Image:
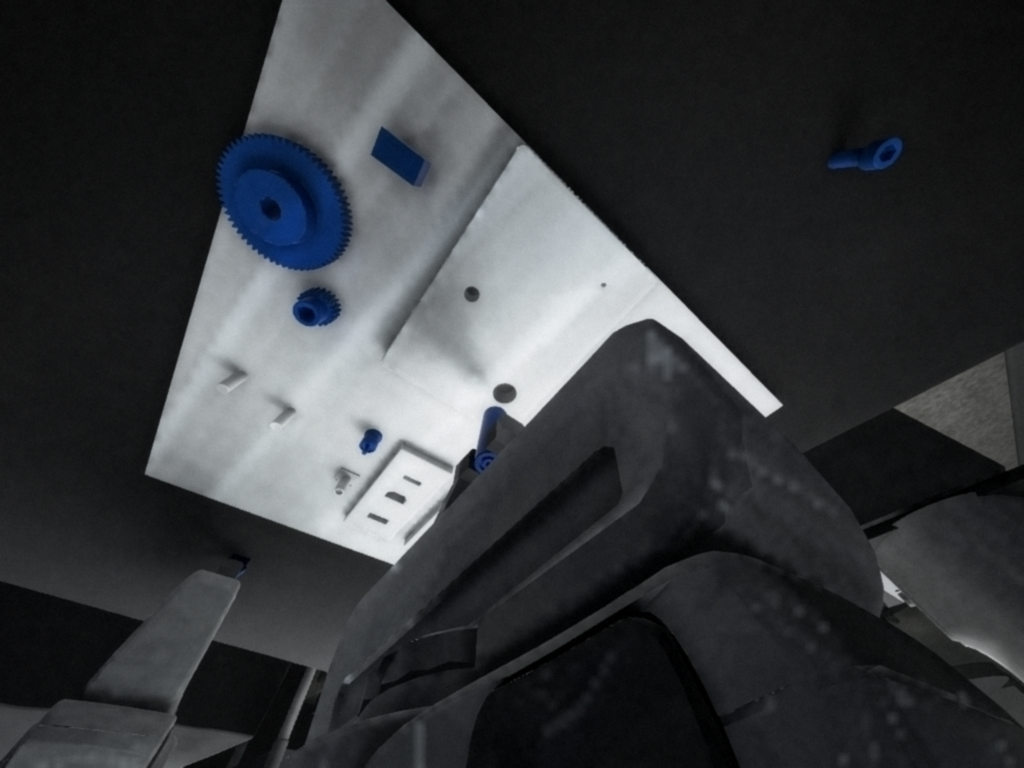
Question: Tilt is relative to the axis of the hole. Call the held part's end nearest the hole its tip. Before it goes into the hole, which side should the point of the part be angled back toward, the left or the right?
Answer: It should be angled back toward the left.
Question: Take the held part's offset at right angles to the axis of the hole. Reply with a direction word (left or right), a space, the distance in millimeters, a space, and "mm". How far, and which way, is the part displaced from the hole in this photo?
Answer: left 6.3 mm
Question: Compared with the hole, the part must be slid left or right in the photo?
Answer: Right
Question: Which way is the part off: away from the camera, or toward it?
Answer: away
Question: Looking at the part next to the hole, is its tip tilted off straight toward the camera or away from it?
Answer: Its tip is tilted off away from the camera.
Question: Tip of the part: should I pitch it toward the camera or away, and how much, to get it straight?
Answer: Toward, 6°
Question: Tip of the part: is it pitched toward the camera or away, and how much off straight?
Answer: Away, 6°
